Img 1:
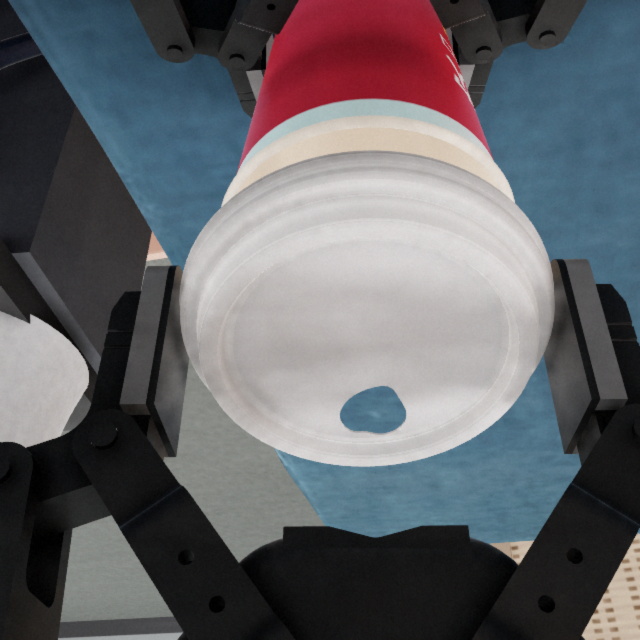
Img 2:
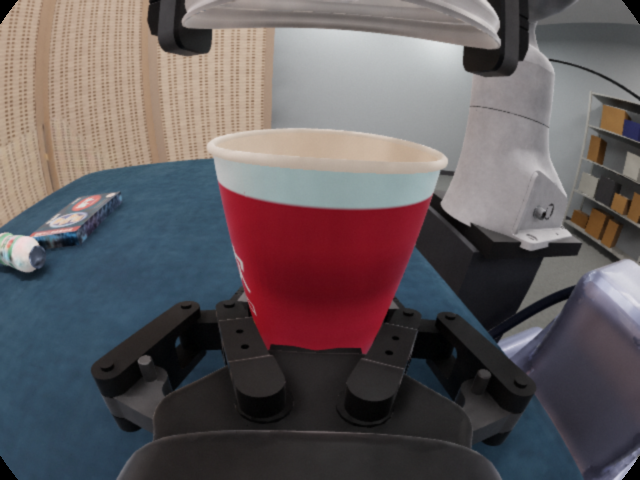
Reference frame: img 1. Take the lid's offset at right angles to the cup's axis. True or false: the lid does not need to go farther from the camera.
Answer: False
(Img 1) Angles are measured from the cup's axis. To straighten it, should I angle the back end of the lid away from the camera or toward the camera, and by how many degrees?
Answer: Away from the camera, 13 degrees
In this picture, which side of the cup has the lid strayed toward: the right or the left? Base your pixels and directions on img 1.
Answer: It has strayed toward the left.
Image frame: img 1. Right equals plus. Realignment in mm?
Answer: 1 mm
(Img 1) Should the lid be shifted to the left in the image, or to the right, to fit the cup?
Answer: It should be shifted to the right.
